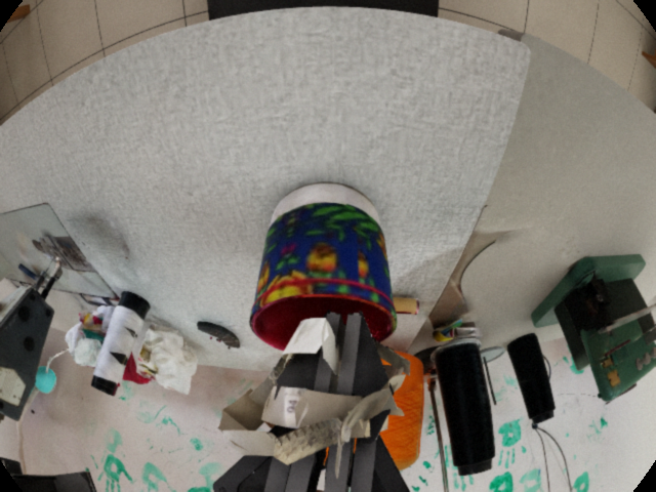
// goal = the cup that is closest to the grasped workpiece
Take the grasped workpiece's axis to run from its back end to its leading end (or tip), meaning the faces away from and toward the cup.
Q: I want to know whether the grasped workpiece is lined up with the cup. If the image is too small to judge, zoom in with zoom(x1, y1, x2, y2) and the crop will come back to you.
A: zoom(180, 120, 500, 440)
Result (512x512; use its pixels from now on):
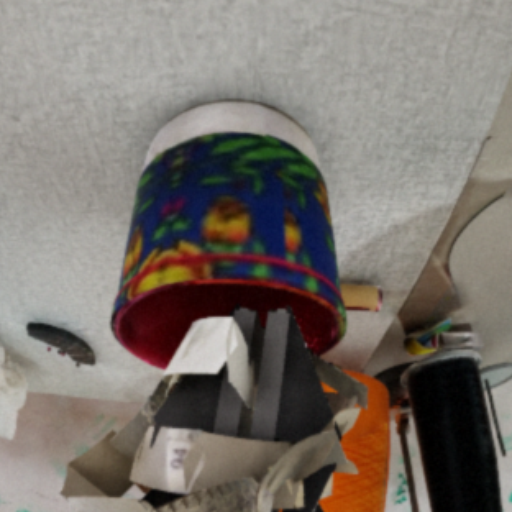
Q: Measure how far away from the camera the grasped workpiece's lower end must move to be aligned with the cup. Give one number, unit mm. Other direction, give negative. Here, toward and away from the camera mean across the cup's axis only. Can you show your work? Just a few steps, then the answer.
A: Leading end at (253, 366), cup at (228, 338)
Gap along the axis ≈ 16.0 mm
Pushed straight in, it lands at (252, 320)
Its miss has a component of 18.0 px closer to the camera
Scale that way ≈ 1.35 px/mm
Offset = 18.0 / 1.35 = 13.3 mm
=> 13.3
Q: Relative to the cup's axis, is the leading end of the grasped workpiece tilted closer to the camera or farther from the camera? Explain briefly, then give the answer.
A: Leading end at (253, 366)
10 mm back along its center line: (254, 398)
If it were straight, that would be at (254, 397)
The difference has a component of 0.8 px farther from the camera
At about 1.03 px/mm, that's 0.8 / 1.03 = 0.8 mm
Its back end leans asin(0.8 / 10) = 5° that way, so its leading end points closer to the camera
=> Closer
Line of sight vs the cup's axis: 64°
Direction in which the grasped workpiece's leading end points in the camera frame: [0.00, -0.77, 0.63]
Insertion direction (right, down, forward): [0.00, -0.72, 0.69]
